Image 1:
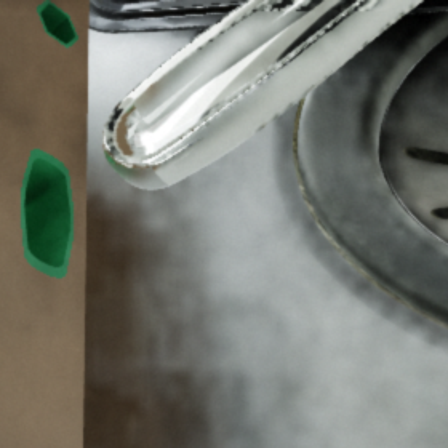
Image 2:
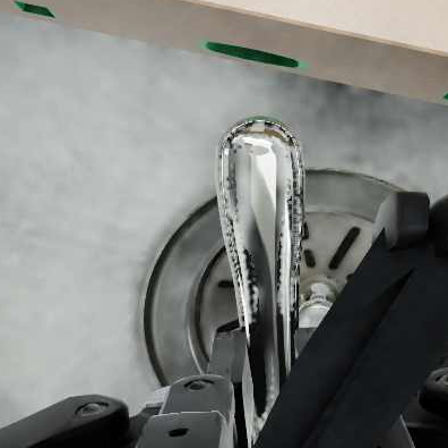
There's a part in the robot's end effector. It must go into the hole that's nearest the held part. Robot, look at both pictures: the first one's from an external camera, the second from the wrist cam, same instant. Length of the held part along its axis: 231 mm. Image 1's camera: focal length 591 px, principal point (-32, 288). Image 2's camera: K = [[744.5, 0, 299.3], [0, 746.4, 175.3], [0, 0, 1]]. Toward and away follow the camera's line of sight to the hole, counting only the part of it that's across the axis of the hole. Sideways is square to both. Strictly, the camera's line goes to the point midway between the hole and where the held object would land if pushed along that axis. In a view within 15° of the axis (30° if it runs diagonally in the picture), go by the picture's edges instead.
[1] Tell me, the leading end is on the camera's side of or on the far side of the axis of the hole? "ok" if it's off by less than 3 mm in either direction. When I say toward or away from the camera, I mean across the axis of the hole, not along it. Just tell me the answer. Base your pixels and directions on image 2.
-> ok

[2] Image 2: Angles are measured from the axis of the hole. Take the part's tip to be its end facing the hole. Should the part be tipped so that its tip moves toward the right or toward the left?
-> Its tip should move toward the right.

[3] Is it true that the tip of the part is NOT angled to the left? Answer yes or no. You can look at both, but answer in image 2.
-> no

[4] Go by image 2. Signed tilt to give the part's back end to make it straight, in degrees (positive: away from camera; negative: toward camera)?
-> -9°
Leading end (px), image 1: (112, 164)
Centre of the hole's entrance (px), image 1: (48, 210)
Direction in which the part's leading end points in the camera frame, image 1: [-0.70, 0.49, 0.53]
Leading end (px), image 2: (257, 115)
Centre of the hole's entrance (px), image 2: (252, 55)
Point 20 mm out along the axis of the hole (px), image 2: (234, 139)
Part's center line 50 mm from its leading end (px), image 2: (269, 327)
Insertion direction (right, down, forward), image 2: [0.19, -0.98, 0.10]
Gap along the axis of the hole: 13 mm
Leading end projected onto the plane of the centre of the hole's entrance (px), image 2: (268, 61)
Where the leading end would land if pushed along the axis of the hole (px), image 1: (59, 199)

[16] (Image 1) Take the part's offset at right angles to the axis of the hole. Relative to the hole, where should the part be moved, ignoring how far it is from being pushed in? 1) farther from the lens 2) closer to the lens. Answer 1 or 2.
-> 2
